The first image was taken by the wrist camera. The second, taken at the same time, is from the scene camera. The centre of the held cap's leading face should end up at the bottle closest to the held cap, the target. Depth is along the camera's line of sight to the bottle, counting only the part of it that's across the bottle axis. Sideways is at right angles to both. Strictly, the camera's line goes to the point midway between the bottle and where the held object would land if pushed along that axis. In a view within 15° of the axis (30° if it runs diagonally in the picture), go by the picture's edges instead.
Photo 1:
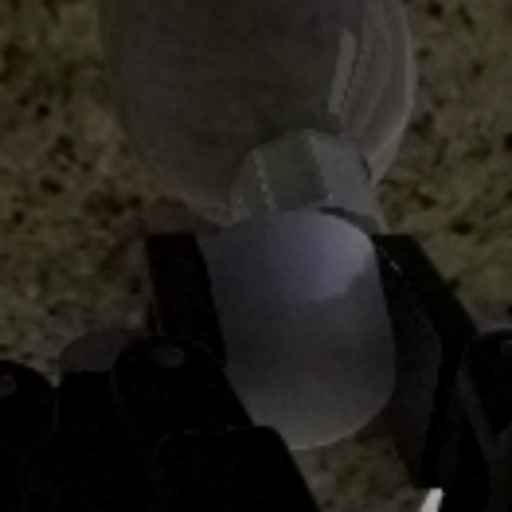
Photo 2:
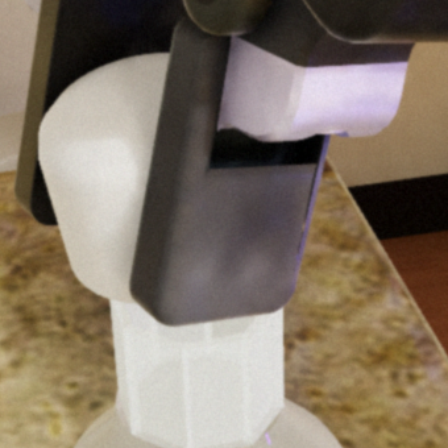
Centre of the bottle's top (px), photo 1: (323, 260)
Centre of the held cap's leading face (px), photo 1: (281, 276)
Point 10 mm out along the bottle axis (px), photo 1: (336, 304)
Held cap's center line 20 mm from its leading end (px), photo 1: (299, 390)
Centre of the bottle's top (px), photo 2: (194, 295)
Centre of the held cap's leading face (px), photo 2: (170, 236)
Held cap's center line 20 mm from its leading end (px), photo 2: (139, 115)
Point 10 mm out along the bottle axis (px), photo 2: (190, 233)
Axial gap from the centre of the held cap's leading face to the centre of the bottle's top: 5.1 mm
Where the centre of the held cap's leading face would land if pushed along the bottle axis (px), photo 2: (172, 266)
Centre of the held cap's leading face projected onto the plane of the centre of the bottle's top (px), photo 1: (275, 254)
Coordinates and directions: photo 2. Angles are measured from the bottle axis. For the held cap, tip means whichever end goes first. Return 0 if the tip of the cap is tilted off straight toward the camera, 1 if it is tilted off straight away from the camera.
1
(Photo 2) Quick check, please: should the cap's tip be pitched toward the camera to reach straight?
Yes
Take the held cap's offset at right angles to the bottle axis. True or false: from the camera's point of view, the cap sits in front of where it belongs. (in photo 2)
False
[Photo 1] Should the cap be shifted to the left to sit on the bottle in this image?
No
